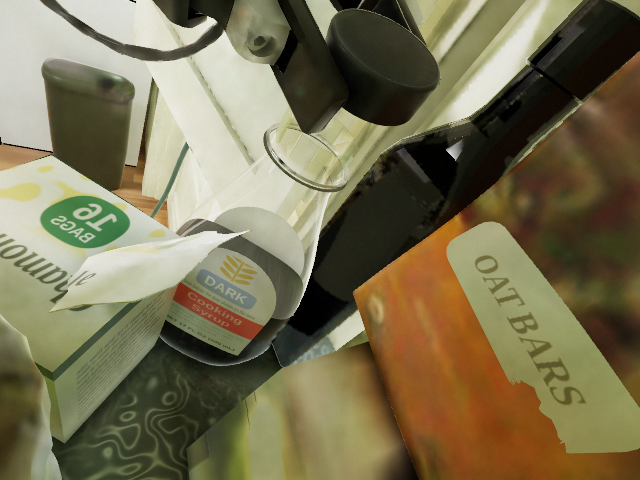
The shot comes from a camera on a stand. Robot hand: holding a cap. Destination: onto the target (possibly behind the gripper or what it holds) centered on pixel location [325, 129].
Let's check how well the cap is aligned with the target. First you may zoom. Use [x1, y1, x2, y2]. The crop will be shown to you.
[230, 0, 430, 200]
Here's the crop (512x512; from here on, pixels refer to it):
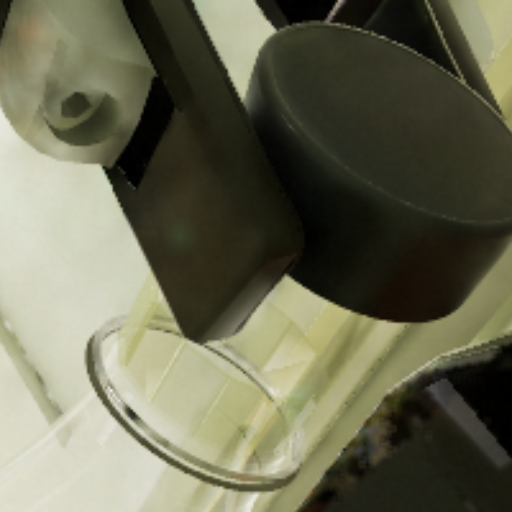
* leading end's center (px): [350, 224]
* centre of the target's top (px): [244, 330]
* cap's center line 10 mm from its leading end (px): [387, 158]
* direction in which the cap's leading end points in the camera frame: [-0.36, 0.47, 0.81]
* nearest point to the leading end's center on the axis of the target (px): [324, 200]
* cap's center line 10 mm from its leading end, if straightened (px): [395, 156]
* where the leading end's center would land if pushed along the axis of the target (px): [267, 352]
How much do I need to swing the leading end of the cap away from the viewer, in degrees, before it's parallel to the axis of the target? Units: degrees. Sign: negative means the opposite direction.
-13
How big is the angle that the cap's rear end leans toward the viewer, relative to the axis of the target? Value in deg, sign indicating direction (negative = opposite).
13
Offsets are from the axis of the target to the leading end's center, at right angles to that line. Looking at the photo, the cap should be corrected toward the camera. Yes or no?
No
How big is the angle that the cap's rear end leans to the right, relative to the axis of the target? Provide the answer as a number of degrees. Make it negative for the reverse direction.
-4
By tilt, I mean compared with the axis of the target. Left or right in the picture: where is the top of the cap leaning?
Left
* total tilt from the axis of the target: 14°
